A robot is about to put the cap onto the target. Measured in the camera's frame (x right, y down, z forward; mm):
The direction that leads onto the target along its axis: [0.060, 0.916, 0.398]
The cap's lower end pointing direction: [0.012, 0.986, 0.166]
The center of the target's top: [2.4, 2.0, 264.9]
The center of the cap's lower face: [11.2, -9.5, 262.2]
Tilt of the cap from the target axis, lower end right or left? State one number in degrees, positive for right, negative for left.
-3
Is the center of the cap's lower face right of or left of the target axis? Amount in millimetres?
Right, 9.5 mm
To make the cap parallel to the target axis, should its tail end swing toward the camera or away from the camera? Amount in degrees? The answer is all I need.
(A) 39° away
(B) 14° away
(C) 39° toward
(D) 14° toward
D
